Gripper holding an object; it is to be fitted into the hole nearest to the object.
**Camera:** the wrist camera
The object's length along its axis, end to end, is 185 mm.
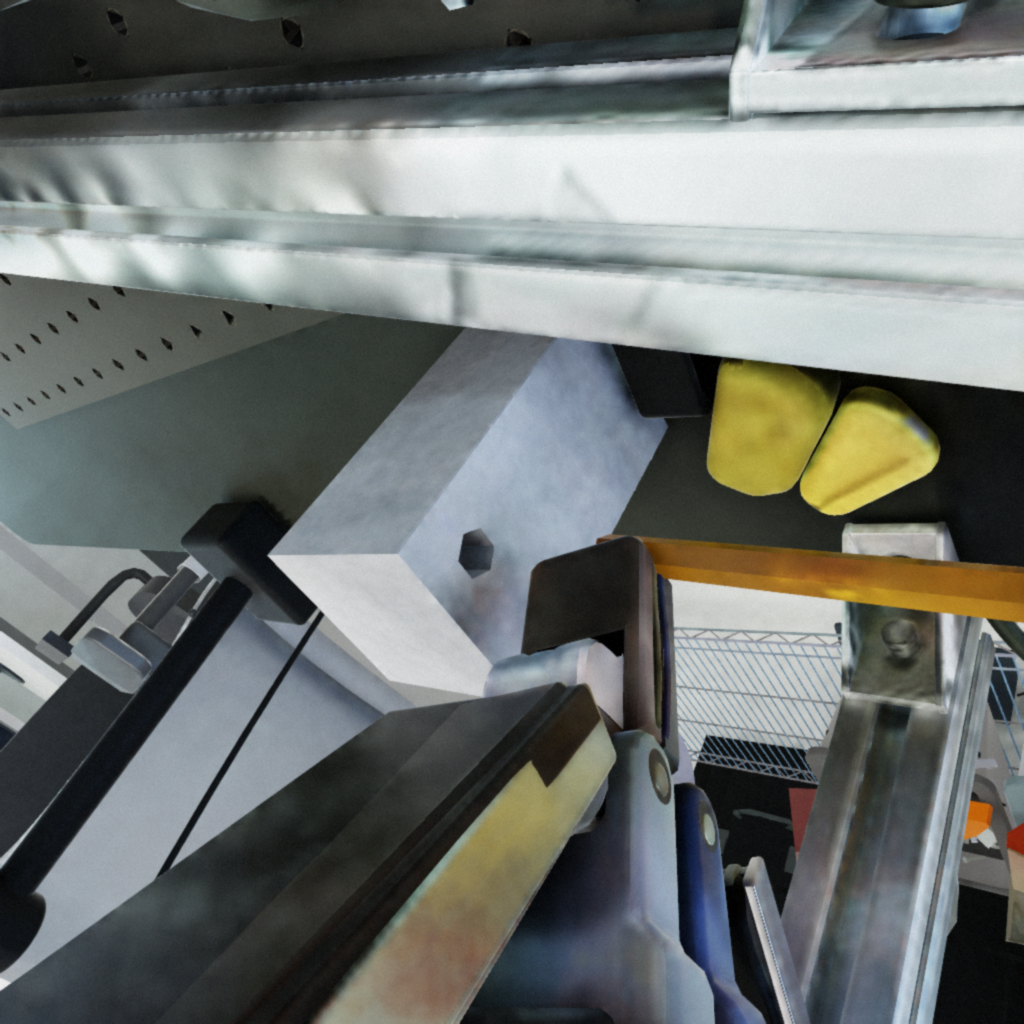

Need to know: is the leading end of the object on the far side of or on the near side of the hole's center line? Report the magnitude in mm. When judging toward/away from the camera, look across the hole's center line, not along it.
4.7 mm to the far side
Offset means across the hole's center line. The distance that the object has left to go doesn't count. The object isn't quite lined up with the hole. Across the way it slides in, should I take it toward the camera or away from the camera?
toward
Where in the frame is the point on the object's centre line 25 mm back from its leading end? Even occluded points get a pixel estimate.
[723, 563]
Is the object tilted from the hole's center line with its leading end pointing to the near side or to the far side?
Far side
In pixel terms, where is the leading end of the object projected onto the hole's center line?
[587, 552]
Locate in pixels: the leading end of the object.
[602, 552]
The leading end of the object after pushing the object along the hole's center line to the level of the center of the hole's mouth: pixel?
[492, 553]
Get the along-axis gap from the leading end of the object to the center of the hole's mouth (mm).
29.0
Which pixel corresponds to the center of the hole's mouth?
[476, 553]
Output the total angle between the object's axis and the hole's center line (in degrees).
5.6
